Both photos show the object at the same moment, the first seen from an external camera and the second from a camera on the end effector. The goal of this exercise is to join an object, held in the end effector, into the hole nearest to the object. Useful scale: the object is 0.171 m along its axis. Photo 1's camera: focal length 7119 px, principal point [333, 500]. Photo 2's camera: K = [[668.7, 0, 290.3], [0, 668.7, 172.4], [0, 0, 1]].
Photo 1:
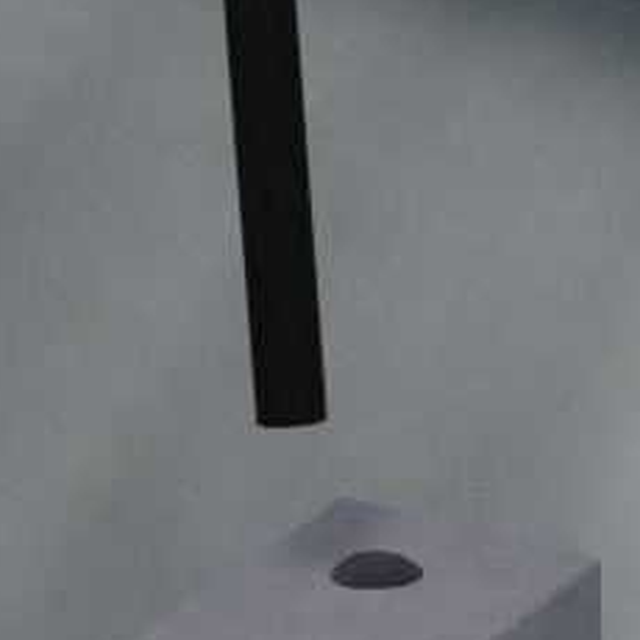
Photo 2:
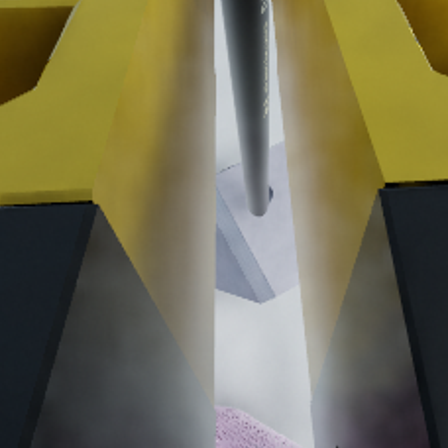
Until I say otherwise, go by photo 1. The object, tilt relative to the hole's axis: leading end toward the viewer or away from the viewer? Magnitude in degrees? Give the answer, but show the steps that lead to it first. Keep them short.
If it were straight, the object would be seen about 66° from end-on
It's seen about 75° from end-on
Its tail end leans 75 - 66 = 9° away from the viewer, so its leading end points toward the viewer
=> toward, 9°
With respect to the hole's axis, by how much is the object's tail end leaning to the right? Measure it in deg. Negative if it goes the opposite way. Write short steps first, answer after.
Leading end at [291, 418]
30 mm back along its center line: [269, 127]
If it were straight, that would be at [284, 140]
The difference has a component of 15.6 px to the left
At about 10.12 px/mm, that's 15.6 / 10.12 = 1.5 mm
Its tail end leans asin(1.5 / 30) = 3° that way, so its leading end points to the right
=> -3
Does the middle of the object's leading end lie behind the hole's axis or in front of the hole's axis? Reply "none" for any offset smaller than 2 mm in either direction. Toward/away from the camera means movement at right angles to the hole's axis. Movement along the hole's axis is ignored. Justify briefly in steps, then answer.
Photo 1: leading end at [291, 418], hole at [376, 571]
Photo 2: leading end at [258, 205], hole at [260, 195]
Let g be the gap along the axis, d the offset away from photo 1's camera, and s the offset to the right in photo 1
s ≈ -8.2 mm
In photo 1 it looks 15.4 mm out along the axis: 0.91 g + 0.43 d = 15.4
In photo 2 it looks 1.3 mm across the axis (right is positive): -1.0 d - 0.07 s = 1.3
Solving: g = 17.3 mm, d = -0.7 mm
=> none
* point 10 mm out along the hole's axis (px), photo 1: [374, 481]
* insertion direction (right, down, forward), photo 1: [0.02, 0.91, 0.42]
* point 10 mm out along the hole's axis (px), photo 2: [264, 189]
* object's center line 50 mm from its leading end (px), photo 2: [255, 160]
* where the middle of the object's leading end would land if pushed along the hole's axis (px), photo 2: [250, 215]
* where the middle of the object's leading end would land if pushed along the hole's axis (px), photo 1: [295, 575]
